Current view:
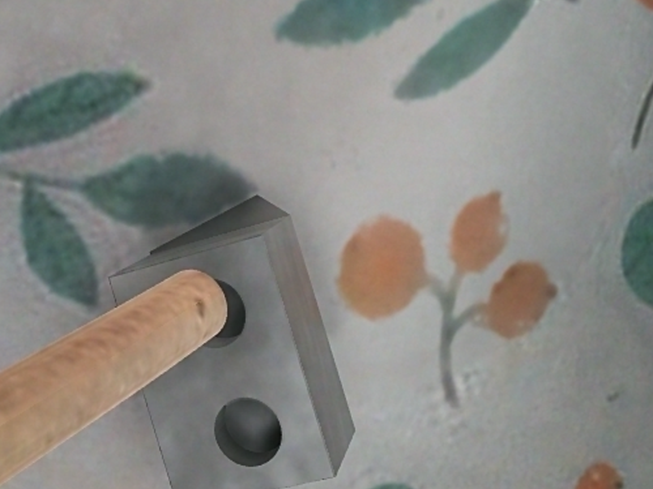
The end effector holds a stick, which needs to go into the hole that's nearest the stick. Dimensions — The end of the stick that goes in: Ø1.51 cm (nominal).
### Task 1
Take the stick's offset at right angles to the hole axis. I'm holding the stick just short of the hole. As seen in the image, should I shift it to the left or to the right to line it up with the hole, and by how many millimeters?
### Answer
To the left, 1.2 mm
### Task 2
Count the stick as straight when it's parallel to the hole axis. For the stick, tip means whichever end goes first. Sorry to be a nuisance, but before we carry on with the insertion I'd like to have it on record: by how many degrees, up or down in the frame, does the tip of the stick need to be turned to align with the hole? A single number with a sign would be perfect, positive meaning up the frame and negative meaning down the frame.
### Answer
-6°
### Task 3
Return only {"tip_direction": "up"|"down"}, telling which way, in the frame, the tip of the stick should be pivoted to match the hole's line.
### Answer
{"tip_direction": "down"}
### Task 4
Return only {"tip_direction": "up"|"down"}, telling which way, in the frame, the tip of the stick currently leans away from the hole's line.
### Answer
{"tip_direction": "up"}
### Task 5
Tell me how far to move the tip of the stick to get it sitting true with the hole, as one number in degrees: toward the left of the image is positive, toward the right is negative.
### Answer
12°
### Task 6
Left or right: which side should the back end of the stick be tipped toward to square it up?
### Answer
Right
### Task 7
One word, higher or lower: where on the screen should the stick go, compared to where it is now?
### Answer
lower
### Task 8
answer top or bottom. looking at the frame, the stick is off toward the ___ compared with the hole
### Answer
top
